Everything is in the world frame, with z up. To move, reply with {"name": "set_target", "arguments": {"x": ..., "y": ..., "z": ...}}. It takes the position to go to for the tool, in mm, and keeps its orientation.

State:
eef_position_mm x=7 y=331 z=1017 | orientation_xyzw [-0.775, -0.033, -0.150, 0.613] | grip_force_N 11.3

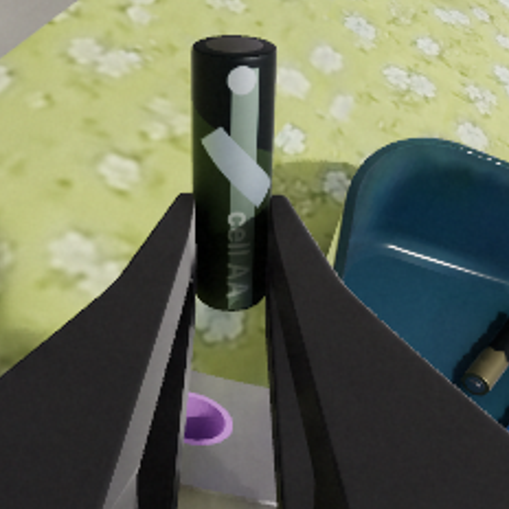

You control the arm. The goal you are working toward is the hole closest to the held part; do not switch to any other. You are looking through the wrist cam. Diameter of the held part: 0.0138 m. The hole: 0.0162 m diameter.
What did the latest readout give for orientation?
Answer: [-0.775, -0.033, -0.150, 0.613]
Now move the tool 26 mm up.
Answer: {"name": "set_target", "arguments": {"x": 7, "y": 331, "z": 1043}}
